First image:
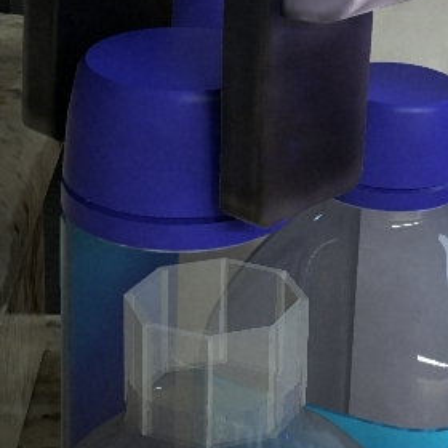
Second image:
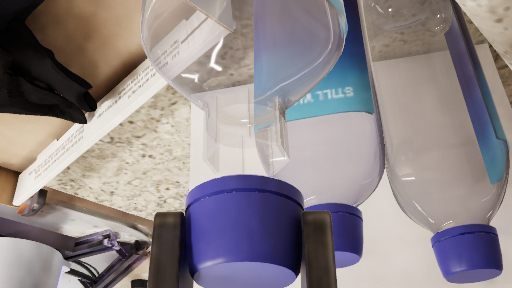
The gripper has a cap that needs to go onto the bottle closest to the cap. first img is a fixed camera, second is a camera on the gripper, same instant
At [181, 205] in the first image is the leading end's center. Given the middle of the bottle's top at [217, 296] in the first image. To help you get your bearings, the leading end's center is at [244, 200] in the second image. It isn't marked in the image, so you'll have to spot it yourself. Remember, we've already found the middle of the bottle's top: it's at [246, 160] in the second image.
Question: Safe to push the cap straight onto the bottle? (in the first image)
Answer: No. Shift the cap 5.0 mm to the right and 5.7 mm away from the viewer. Then slide it straight on.
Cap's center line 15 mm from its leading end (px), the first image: [182, 103]
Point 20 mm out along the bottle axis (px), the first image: [219, 167]
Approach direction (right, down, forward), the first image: [-0.07, 0.95, 0.32]
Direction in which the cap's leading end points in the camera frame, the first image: [-0.08, 0.94, 0.34]
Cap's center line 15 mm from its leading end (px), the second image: [244, 253]
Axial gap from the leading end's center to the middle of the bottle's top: 16.8 mm
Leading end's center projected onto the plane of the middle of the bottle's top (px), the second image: [243, 147]
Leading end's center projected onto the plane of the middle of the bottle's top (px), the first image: [180, 315]
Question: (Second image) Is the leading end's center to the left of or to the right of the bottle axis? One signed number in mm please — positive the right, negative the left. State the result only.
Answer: -0.8
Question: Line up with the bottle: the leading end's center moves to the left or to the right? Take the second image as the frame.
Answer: Right
